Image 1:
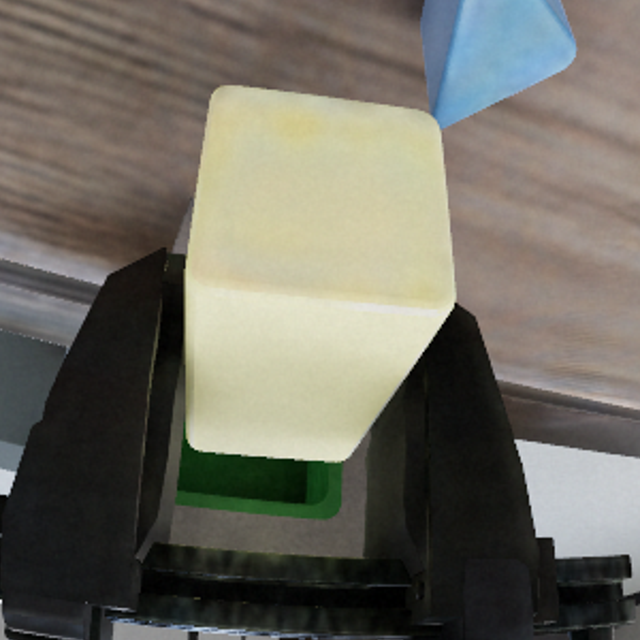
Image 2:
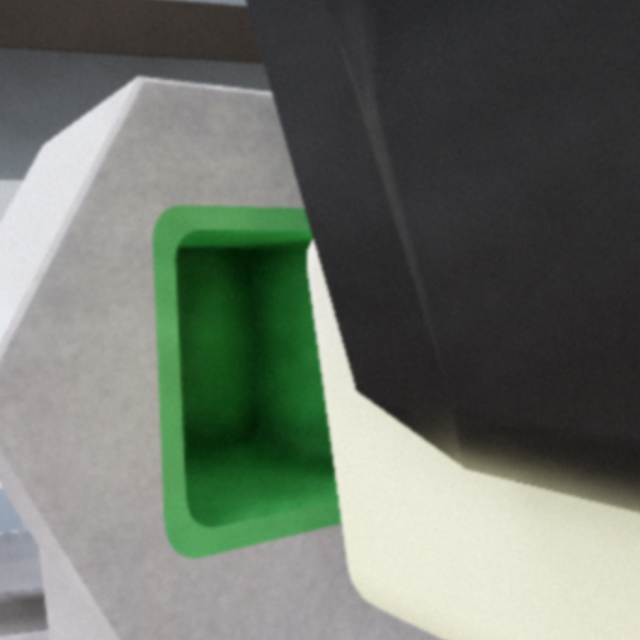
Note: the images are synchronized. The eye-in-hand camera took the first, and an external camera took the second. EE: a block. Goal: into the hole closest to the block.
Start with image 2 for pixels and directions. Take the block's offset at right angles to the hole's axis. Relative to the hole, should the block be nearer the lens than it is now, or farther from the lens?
Farther
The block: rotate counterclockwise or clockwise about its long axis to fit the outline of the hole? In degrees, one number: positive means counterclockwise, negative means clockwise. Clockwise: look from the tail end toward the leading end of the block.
-1
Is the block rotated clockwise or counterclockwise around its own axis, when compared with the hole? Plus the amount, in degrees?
counterclockwise, 1 degree
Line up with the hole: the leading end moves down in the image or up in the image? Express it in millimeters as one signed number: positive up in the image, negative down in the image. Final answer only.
0.0
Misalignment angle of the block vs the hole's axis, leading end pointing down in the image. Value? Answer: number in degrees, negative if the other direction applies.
4
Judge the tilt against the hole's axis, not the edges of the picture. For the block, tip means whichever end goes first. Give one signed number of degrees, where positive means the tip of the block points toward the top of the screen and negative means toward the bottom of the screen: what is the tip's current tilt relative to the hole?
-4
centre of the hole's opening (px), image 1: [250, 421]
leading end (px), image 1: [272, 380]
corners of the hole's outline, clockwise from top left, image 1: [181, 340], [331, 358], [327, 506], [160, 489]
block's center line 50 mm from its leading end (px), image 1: [315, 235]
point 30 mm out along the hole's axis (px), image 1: [266, 356]
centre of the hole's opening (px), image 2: [297, 366]
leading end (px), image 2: [443, 390]
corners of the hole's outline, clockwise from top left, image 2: [174, 229], [385, 230], [403, 485], [187, 534]
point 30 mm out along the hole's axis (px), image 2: [558, 408]
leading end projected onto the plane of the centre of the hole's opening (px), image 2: [283, 364]
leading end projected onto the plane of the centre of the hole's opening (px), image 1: [260, 424]
